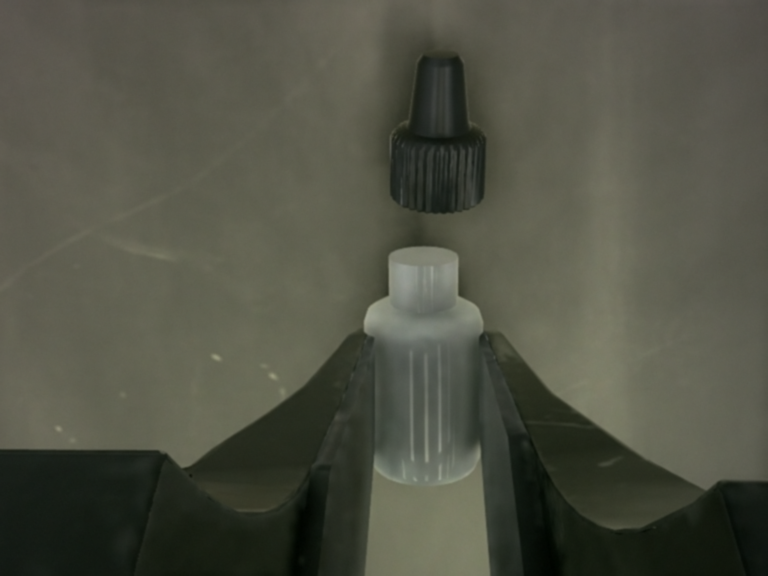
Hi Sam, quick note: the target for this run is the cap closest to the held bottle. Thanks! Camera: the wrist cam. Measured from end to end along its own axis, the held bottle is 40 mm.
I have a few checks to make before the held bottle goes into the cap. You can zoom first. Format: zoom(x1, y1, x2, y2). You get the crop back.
zoom(280, 170, 640, 530)
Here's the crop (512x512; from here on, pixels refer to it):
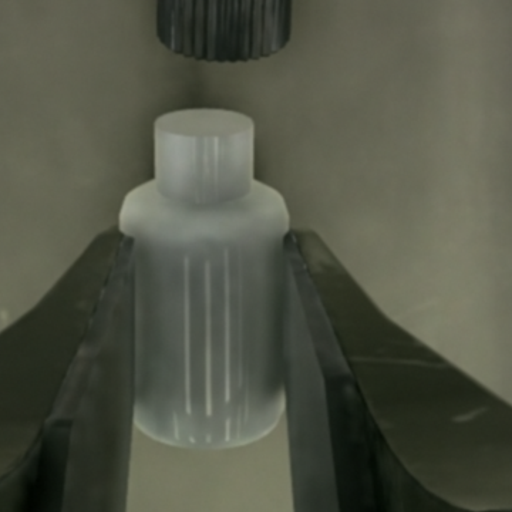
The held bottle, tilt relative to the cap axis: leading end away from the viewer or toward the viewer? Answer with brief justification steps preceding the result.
Leading end at [203, 122]
30 mm back along its center line: [203, 346]
If it were straight, that would be at [199, 320]
The difference has a component of 29.6 px toward the viewer
At about 4.83 px/mm, that's 29.6 / 4.83 = 6.1 mm
Its tail end leans asin(6.1 / 30) = 12° that way, so its leading end points away from the viewer
Answer: Away
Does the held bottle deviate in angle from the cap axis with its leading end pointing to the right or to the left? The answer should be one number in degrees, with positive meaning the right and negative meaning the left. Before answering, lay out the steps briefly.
Leading end at [203, 122]
30 mm back along its center line: [203, 346]
If it were straight, that would be at [199, 320]
The difference has a component of 5.5 px to the right
At about 7.64 px/mm, that's 5.5 / 7.64 = 0.7 mm
Its tail end leans asin(0.7 / 30) = 1° that way, so its leading end points to the left
Answer: -1
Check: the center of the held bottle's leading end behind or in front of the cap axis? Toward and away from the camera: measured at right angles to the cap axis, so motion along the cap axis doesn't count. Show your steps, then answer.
Leading end at [203, 122], cap at [223, 36]
Gap along the axis ≈ 10.0 mm
Pushed straight in, it lands at [205, 46]
Its miss has a component of 10.5 px toward the viewer
Scale that way ≈ 3.58 px/mm
Offset = 10.5 / 3.58 = 2.9 mm
Answer: In front
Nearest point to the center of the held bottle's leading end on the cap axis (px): [220, 111]
